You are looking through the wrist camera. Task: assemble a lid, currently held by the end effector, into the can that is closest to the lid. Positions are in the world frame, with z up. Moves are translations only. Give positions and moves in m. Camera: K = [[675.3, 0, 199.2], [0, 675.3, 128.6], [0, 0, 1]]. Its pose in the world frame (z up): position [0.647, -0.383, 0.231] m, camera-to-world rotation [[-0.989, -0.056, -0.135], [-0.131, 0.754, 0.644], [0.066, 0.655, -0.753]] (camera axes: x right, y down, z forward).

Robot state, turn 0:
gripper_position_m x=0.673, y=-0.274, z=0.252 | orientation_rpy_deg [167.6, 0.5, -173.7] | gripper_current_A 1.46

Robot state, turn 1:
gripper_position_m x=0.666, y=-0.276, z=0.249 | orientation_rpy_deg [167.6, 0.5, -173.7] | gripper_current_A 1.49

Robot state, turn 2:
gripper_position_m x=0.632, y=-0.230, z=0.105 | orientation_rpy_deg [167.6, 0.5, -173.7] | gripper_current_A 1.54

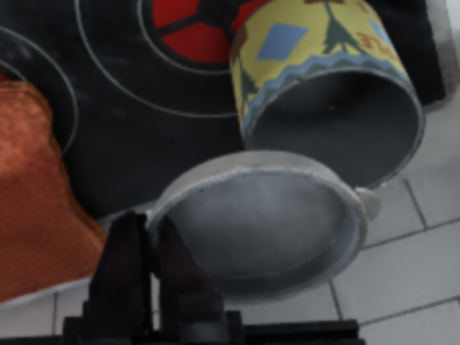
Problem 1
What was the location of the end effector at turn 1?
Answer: x=0.666, y=-0.276, z=0.249

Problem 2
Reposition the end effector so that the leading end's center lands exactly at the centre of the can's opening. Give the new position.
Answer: x=0.597, y=-0.228, z=0.065

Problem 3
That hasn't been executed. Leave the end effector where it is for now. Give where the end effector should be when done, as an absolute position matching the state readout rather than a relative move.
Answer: x=0.632, y=-0.230, z=0.105
